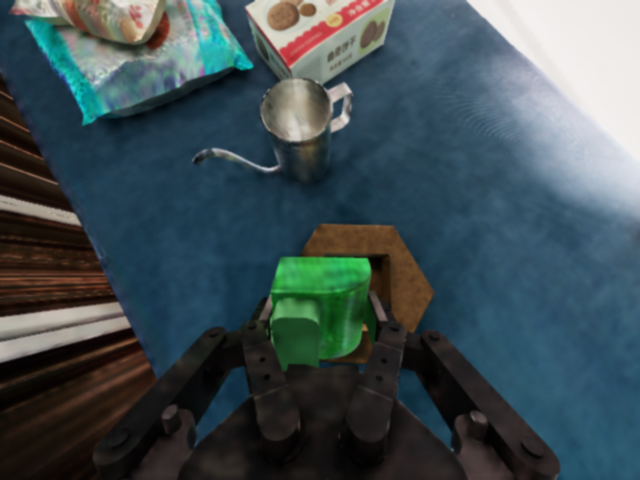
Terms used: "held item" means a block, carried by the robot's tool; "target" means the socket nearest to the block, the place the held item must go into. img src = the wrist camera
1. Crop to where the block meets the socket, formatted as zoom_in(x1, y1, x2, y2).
zoom_in(200, 210, 430, 440)
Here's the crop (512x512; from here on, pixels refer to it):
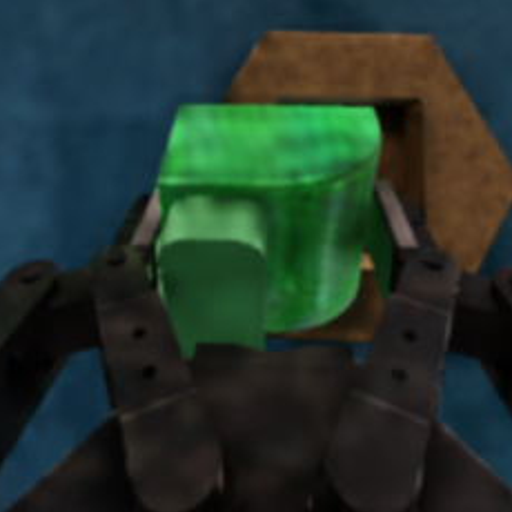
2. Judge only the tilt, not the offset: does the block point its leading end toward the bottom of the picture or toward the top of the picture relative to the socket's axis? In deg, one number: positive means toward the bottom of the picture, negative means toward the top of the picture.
-39
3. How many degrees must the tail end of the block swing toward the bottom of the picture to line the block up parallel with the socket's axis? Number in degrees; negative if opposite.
-39
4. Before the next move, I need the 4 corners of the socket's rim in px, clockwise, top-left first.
[273, 94], [422, 98], [427, 270], [268, 265]
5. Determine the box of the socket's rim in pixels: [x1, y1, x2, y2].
[268, 94, 427, 270]
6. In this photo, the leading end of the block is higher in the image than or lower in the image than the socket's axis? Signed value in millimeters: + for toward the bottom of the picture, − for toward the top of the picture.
-1
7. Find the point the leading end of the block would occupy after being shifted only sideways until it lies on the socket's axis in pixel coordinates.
[360, 184]
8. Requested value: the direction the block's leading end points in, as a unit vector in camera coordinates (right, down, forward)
[0.02, -0.50, 0.87]
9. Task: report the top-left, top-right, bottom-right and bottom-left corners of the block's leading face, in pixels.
[178, 101], [375, 104], [353, 250], [192, 247]
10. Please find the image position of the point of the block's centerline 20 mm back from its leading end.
[274, 228]
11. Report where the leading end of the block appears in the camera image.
[274, 183]
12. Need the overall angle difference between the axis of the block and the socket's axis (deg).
39 degrees
